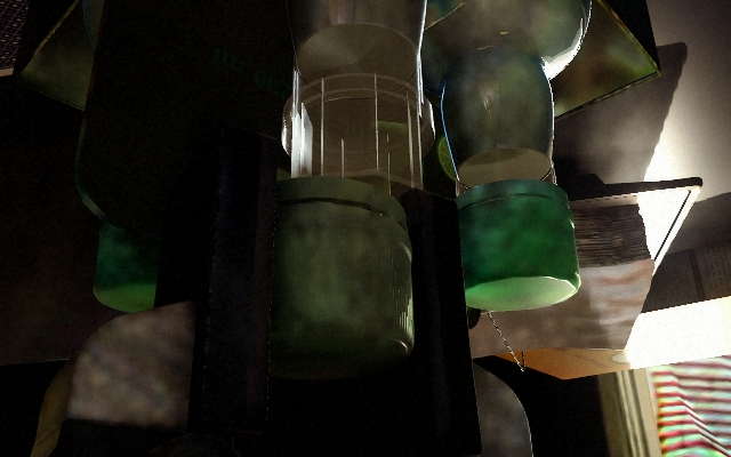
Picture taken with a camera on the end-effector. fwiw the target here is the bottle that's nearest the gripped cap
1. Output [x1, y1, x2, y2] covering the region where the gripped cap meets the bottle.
[120, 40, 530, 450]
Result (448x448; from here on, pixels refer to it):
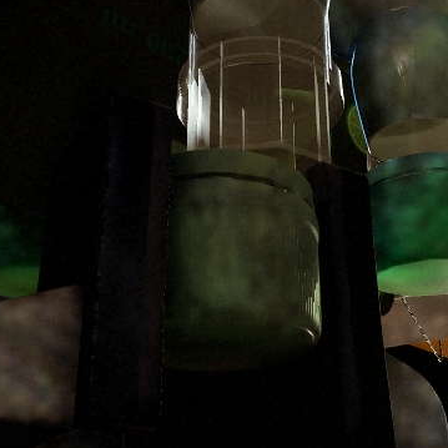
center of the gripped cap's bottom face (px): [217, 198]
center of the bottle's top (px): [261, 176]
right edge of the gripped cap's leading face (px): [312, 197]
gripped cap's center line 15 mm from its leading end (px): [217, 306]
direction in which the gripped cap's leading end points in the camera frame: [-0.03, -0.89, 0.46]
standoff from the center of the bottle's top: 4.9 mm
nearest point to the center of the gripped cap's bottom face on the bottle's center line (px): [261, 208]
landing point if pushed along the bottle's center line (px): [217, 164]

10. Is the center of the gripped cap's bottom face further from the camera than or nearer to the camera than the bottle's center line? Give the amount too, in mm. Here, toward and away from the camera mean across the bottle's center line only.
nearer, 3.5 mm

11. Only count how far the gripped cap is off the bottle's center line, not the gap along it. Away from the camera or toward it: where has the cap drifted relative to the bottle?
Toward it

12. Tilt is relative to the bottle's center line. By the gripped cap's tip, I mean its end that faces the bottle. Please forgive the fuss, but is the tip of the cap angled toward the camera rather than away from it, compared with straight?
No

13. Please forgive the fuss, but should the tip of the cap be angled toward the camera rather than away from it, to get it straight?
Yes

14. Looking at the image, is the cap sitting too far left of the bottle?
Yes

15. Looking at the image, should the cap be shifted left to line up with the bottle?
No
